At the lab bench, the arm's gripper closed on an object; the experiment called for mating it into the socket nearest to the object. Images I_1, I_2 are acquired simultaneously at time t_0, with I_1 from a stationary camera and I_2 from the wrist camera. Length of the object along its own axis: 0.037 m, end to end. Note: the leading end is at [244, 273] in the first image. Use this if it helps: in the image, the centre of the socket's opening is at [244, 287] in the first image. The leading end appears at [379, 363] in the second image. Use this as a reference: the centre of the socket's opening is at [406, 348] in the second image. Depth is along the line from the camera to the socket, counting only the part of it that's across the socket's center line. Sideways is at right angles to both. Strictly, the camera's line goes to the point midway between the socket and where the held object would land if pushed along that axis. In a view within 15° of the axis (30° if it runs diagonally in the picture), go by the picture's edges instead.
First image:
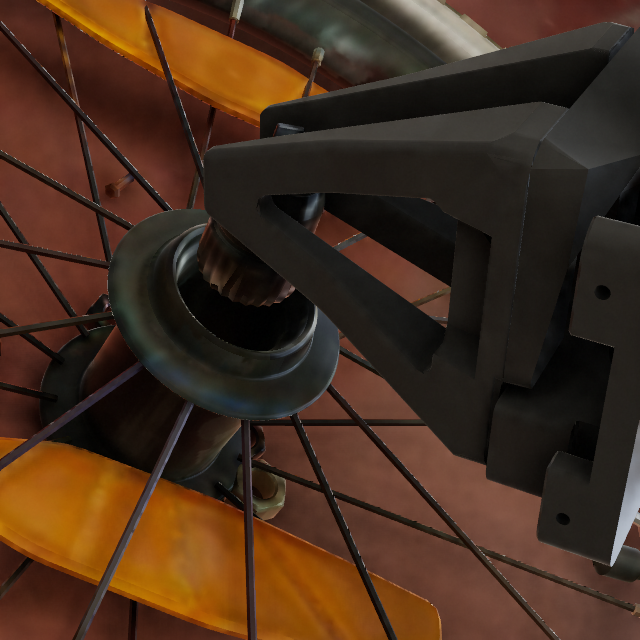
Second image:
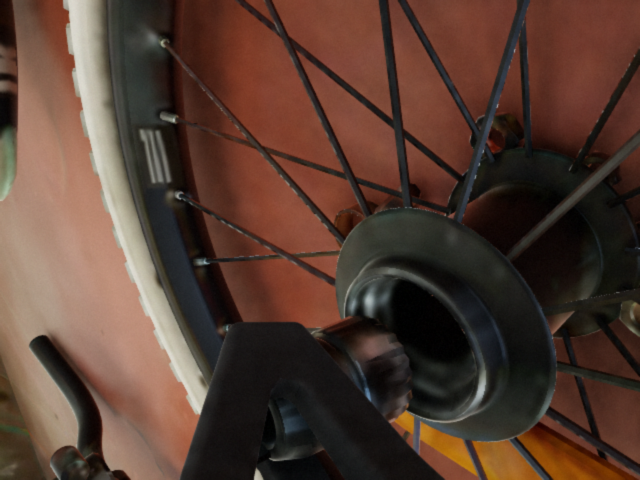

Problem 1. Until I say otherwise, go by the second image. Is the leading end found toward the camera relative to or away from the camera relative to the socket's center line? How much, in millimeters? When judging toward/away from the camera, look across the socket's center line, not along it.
Away, 3.1 mm
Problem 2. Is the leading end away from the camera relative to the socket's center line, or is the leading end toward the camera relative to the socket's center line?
Away
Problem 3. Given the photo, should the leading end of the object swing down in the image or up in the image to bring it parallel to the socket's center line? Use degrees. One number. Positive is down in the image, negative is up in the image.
-12
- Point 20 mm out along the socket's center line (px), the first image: [283, 235]
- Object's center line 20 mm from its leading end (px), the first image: [271, 207]
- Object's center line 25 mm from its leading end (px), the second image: [284, 405]
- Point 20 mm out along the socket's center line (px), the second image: [346, 396]
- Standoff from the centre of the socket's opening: 6.1 mm
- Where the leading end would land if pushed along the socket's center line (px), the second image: [396, 350]
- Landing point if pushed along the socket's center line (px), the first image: [233, 289]
